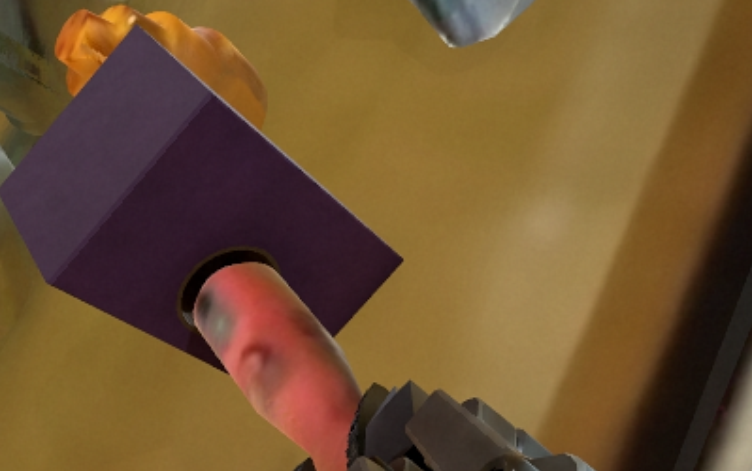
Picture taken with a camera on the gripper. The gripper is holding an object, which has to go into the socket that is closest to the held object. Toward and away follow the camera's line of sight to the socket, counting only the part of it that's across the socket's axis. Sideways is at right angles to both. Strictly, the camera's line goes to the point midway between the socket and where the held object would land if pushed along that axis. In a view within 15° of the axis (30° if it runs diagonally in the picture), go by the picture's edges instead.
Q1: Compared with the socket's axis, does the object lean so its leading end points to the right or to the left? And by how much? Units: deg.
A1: 1° right

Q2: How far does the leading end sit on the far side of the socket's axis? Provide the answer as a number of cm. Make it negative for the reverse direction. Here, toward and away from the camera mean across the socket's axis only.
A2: -0.37

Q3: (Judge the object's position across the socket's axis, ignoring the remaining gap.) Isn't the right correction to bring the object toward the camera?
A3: No

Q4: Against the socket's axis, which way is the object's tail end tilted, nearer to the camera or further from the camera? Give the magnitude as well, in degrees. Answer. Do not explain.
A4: 0°
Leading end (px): (230, 290)
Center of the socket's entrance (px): (230, 292)
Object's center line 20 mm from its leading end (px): (270, 343)
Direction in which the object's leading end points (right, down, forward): [-0.48, -0.55, 0.69]
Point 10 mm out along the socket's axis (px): (250, 316)
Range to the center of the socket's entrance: 20.1 cm
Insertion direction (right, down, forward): [-0.49, -0.53, 0.69]
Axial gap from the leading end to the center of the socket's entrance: 0.32 cm
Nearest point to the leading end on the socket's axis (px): (236, 299)
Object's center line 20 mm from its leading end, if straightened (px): (272, 342)
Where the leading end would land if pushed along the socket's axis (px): (224, 282)
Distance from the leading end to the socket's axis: 0.38 cm
